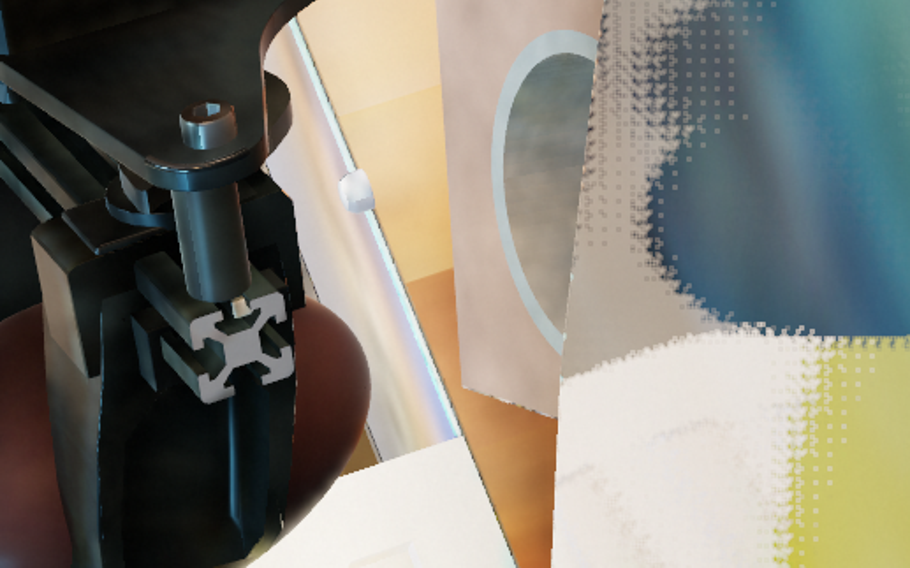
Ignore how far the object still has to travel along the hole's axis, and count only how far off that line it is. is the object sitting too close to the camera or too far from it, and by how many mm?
too close to the camera, 13.2 mm
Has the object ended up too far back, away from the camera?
No
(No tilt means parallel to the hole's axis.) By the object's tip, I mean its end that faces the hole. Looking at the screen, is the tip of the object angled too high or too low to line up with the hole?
Too high
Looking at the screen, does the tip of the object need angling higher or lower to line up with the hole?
Lower
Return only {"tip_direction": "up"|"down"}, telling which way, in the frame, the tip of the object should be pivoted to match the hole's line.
{"tip_direction": "down"}
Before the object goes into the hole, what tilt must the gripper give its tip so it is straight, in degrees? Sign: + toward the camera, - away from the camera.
-4.6°
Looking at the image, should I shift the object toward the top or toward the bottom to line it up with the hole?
Shift it toward the top of the image.
